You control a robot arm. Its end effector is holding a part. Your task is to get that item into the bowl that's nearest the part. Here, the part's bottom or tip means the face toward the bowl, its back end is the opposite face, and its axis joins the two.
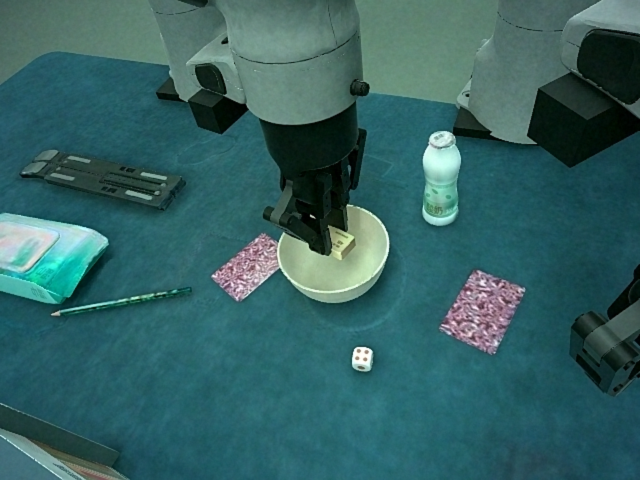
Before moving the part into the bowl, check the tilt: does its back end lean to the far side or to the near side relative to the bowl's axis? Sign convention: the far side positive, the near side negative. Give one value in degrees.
1

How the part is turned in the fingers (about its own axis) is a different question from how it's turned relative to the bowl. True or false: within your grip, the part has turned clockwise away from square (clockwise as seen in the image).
True

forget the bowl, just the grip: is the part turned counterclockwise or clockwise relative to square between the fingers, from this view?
clockwise

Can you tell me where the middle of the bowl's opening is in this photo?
[332, 244]

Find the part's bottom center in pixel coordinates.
[332, 244]

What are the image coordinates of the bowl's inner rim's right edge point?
[385, 233]

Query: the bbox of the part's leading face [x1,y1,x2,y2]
[309, 228, 356, 261]

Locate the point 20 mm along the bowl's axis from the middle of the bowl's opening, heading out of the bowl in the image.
[329, 232]

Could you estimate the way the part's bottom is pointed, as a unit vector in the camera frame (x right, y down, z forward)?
[0.16, 0.64, 0.75]

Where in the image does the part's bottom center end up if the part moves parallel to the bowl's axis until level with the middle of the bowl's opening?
[333, 245]

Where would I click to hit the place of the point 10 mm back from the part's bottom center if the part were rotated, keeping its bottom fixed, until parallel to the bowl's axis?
[331, 238]

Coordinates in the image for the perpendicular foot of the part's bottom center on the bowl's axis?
[332, 243]
